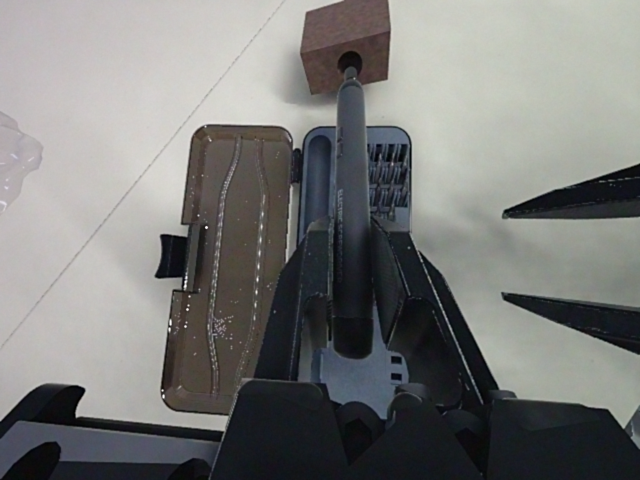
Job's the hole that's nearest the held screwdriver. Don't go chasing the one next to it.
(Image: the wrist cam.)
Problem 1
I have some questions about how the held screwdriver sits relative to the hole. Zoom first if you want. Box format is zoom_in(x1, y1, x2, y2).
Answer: zoom_in(250, 0, 440, 190)
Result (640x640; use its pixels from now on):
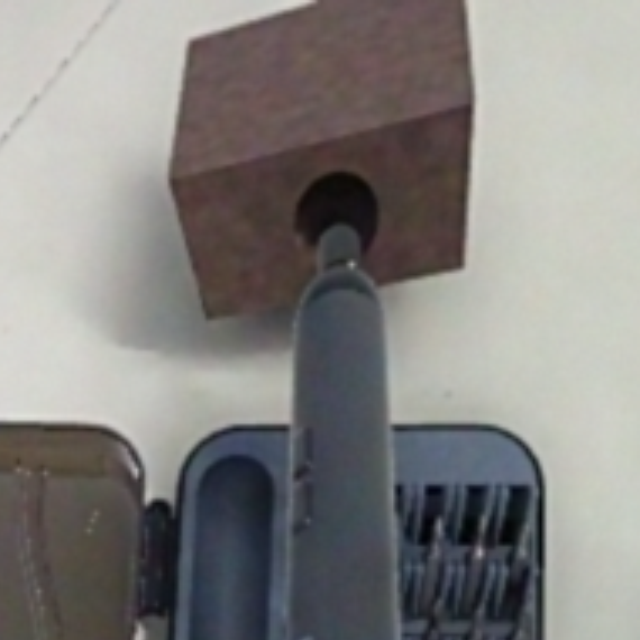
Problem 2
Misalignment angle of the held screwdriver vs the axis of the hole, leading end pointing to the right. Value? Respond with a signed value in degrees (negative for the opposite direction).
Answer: -1
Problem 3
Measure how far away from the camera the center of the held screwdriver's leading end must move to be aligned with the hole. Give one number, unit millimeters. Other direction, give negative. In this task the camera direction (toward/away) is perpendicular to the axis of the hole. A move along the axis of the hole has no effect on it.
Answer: 6.5
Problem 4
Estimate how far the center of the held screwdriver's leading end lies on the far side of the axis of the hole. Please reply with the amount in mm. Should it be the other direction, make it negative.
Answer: -6.5
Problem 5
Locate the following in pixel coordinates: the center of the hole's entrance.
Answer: (335, 223)
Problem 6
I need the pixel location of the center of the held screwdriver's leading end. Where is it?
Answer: (338, 245)
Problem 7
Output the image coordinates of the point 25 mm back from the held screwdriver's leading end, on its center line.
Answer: (339, 339)
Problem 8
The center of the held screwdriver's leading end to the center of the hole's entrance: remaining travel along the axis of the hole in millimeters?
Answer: 17.8 mm
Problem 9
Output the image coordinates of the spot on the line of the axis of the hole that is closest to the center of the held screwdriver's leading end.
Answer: (334, 282)
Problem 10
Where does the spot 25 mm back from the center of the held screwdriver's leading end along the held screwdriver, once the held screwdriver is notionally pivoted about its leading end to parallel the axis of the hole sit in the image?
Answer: (337, 340)
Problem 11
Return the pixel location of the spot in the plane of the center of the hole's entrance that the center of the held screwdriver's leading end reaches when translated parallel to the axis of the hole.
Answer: (339, 185)
